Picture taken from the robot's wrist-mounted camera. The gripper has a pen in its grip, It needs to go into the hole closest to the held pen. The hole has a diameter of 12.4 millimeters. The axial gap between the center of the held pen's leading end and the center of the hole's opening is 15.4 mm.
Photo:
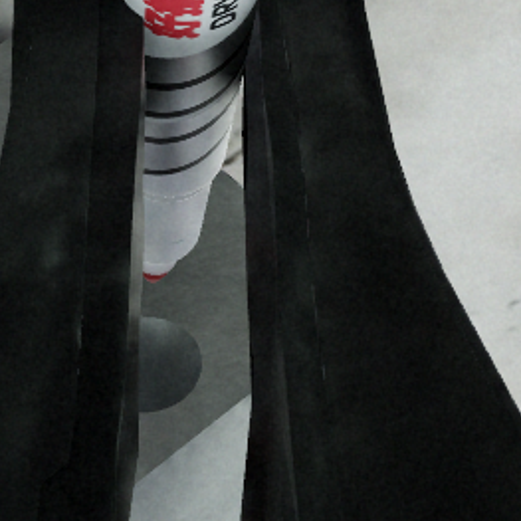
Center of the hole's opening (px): (144, 364)
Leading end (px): (152, 275)
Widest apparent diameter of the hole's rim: 114 px
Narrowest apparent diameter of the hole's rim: 94 px
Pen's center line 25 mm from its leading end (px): (162, 190)
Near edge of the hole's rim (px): (152, 412)
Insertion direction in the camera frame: [0.17, 0.70, 0.70]
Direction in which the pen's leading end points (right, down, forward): [0.06, 0.43, 0.90]
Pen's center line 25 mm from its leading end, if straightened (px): (127, 114)
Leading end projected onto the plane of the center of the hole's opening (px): (166, 362)
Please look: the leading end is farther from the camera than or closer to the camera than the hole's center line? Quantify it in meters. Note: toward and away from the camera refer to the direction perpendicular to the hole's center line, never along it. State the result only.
0.000 m
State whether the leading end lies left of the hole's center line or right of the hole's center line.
Right
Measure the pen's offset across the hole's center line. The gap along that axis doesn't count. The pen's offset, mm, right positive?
2 mm
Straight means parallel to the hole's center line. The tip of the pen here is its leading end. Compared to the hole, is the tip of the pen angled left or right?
Left.
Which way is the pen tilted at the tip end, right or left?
Left
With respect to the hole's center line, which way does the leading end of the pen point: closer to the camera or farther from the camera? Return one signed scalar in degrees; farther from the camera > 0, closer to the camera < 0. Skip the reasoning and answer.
20
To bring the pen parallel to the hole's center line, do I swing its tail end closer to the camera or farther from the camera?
Farther
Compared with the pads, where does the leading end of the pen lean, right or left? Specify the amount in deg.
0 deg
